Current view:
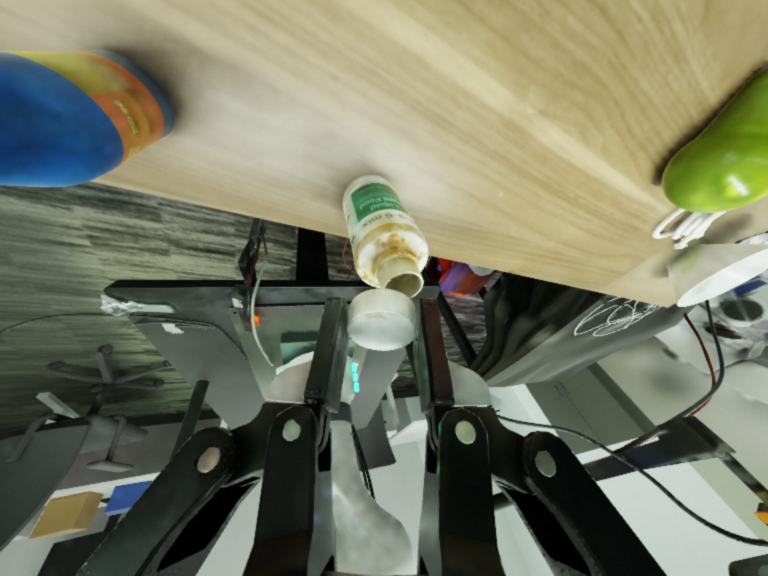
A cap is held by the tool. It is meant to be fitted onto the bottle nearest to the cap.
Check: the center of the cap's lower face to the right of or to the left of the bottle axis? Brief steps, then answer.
Leading end at (382, 310), bottle at (403, 287)
Gap along the axis ≈ 17.1 mm
Pushed straight on, it lands at (374, 282)
Its miss has a component of 25.6 px to the left
Scale that way ≈ 2.08 px/mm
Offset = 25.6 / 2.08 = 12.3 mm
Answer: Left
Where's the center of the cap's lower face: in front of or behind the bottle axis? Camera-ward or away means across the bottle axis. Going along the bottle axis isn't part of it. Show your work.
Leading end at (382, 310), bottle at (403, 287)
Gap along the axis ≈ 17.1 mm
Pushed straight on, it lands at (374, 282)
Its miss has a component of 15.1 px toward the viewer
Scale that way ≈ 1.39 px/mm
Offset = 15.1 / 1.39 = 10.9 mm
Answer: In front
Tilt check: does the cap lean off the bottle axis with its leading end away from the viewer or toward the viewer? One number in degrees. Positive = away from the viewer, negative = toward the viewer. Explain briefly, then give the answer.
Leading end at (382, 310)
10 mm back along its center line: (381, 331)
If it were straight, that would be at (388, 330)
The difference has a component of 1.2 px toward the viewer
At about 1.4 px/mm, that's 1.2 / 1.4 = 0.9 mm
Its rear end leans asin(0.9 / 10) = 5° that way, so its leading end points away from the viewer
Answer: +5
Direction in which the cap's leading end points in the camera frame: [0.03, -0.71, 0.70]
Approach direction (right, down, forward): [-0.23, -0.71, 0.67]
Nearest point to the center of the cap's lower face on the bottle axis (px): (414, 314)
